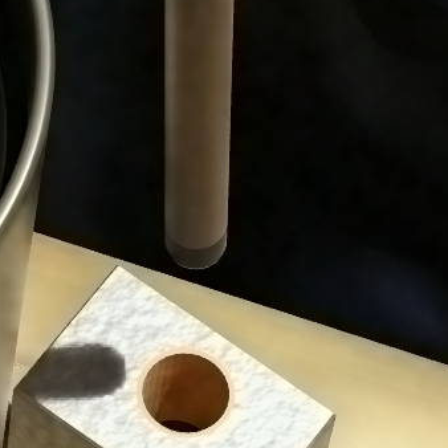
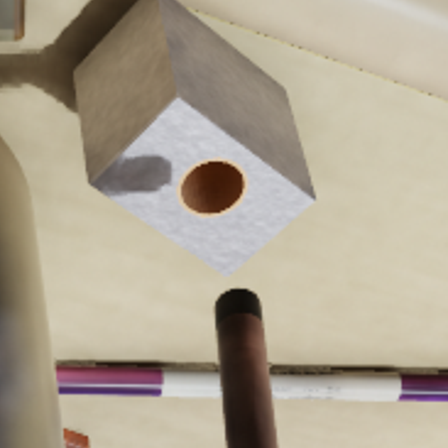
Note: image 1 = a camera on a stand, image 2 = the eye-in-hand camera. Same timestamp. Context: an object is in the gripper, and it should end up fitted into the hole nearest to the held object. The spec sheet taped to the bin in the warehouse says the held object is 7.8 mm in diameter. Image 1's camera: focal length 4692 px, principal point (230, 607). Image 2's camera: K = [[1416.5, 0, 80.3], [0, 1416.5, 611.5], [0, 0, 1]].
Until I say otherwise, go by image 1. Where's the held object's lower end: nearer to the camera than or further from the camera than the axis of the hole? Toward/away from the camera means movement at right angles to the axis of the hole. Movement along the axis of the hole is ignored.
further

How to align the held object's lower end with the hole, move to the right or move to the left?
right

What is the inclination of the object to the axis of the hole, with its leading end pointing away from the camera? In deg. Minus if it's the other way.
2

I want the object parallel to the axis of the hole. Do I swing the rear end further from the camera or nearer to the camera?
further

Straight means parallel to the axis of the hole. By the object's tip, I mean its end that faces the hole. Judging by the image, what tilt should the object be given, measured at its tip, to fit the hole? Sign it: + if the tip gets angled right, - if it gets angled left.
-4°

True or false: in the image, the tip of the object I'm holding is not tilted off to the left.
True
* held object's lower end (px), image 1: (195, 244)
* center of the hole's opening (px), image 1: (185, 392)
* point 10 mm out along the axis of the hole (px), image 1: (191, 360)
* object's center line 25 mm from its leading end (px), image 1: (197, 154)
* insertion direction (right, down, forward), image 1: [-0.08, 0.38, 0.92]
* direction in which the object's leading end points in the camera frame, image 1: [-0.01, 0.36, 0.93]
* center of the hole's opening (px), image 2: (212, 188)
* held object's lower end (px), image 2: (237, 302)
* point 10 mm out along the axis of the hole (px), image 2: (220, 223)
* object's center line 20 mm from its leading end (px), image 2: (246, 389)
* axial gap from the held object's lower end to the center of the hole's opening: 36 mm
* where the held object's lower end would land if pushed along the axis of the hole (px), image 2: (208, 168)
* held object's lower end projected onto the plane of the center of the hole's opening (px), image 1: (175, 364)

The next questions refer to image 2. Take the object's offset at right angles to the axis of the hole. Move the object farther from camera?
Yes

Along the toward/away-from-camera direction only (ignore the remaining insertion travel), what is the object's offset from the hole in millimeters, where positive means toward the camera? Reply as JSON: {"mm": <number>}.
{"mm": 4}
